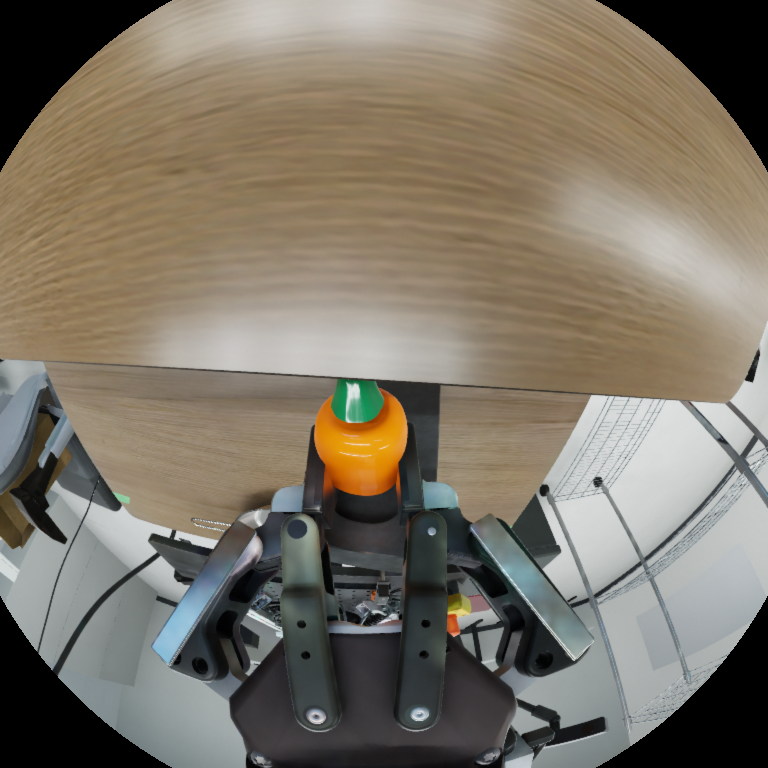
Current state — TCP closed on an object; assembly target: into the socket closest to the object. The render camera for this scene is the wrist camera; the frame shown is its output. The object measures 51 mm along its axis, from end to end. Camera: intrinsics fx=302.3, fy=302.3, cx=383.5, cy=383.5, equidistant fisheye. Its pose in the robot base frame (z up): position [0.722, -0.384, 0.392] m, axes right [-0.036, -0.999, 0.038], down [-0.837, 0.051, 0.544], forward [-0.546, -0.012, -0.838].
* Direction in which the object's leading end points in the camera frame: [0.01, 0.71, 0.70]
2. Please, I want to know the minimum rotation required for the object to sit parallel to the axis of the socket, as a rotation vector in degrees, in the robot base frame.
[0, 12, 1]
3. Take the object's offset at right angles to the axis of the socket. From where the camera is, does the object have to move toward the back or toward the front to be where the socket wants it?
back
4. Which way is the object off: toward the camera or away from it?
Toward the camera, 2.8 mm.
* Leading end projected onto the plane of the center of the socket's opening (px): (368,497)
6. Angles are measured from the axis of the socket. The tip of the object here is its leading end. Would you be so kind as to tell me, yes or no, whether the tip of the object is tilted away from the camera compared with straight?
Yes
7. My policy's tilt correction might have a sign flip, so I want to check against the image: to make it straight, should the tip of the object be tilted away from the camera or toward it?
The tip should be tilted toward the camera.
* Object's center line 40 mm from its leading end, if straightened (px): (354,383)
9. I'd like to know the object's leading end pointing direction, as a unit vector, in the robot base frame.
[-0.98, 0.01, -0.20]
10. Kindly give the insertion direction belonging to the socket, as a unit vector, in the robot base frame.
[-1.00, 0.00, 0.00]
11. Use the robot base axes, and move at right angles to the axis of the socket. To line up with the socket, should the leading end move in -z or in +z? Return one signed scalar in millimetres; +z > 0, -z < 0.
-2.9
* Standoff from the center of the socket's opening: 24.8 mm
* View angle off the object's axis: 30.5°
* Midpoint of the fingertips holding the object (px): (362,437)
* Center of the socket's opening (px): (368,492)
